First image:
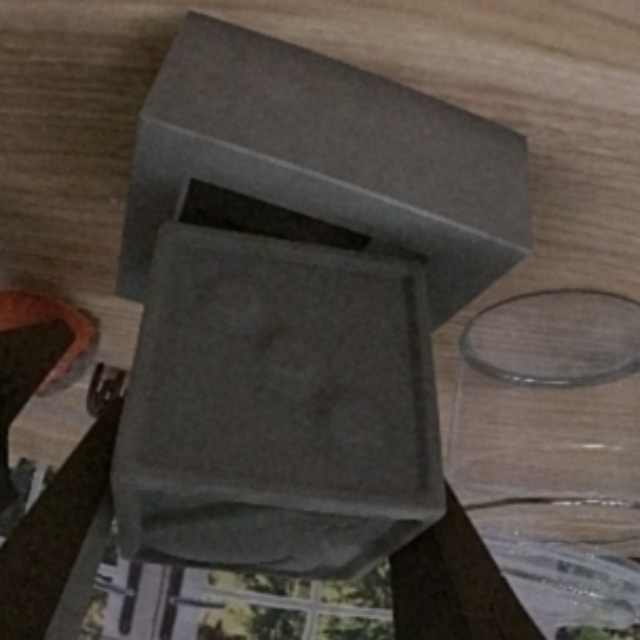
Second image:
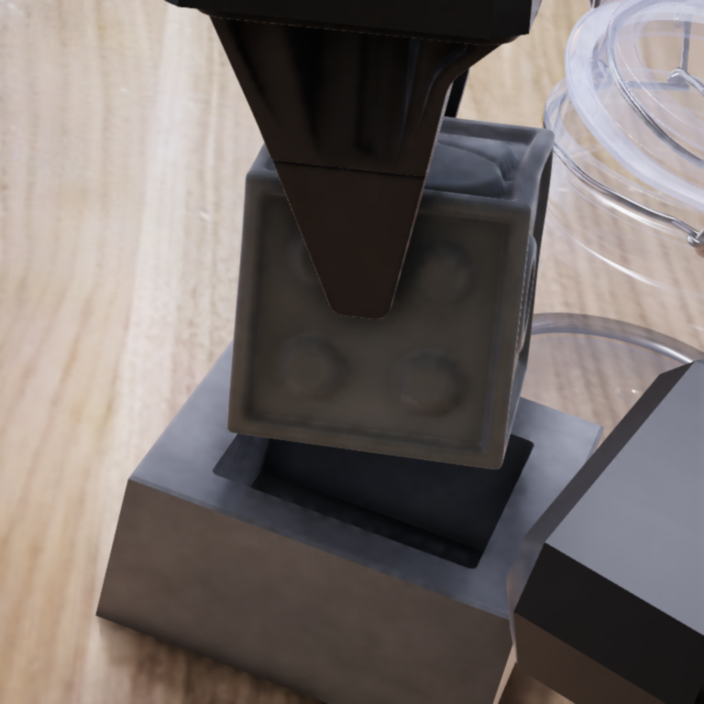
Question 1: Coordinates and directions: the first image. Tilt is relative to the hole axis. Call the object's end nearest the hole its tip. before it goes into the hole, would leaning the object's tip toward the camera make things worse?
no

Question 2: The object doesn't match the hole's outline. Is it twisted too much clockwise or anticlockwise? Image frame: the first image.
anticlockwise

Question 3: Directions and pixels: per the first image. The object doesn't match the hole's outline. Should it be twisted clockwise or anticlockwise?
clockwise

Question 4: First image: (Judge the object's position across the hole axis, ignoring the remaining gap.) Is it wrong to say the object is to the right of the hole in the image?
No

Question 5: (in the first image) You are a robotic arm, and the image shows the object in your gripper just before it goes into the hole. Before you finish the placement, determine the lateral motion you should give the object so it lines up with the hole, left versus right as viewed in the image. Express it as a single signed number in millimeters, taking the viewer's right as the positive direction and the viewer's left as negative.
-1.0 mm

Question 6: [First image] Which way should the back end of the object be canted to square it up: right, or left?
It should be canted left.

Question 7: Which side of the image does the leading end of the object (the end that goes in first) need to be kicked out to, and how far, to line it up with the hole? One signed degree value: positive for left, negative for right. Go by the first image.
-7°

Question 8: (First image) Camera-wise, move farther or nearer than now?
Farther

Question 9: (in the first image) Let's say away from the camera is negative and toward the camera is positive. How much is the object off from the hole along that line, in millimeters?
+2.5 mm

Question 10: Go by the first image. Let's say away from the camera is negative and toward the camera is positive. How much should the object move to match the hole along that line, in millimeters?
-2.5 mm
